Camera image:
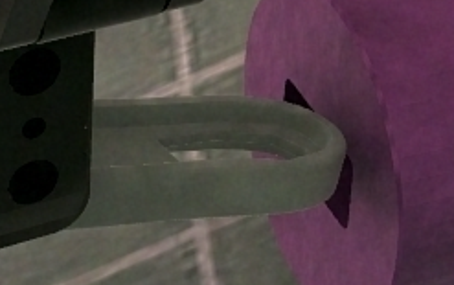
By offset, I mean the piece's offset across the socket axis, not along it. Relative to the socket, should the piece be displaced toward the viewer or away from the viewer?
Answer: Away from the viewer
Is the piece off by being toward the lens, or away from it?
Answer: Toward the lens, 9.7 mm.
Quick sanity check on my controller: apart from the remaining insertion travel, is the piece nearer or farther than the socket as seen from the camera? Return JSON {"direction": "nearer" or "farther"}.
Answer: {"direction": "nearer"}
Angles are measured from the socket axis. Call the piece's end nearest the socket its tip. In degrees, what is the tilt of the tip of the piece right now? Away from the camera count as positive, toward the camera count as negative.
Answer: +13°
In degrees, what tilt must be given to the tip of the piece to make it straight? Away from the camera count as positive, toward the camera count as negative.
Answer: -13°
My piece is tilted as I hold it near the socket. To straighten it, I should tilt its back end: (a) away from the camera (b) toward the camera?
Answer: a
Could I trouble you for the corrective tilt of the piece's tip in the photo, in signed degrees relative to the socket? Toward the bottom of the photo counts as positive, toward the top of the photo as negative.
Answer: -7°
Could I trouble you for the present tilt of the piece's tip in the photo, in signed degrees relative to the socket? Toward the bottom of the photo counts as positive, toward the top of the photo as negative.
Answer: +7°
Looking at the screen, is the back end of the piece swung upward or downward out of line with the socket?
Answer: upward
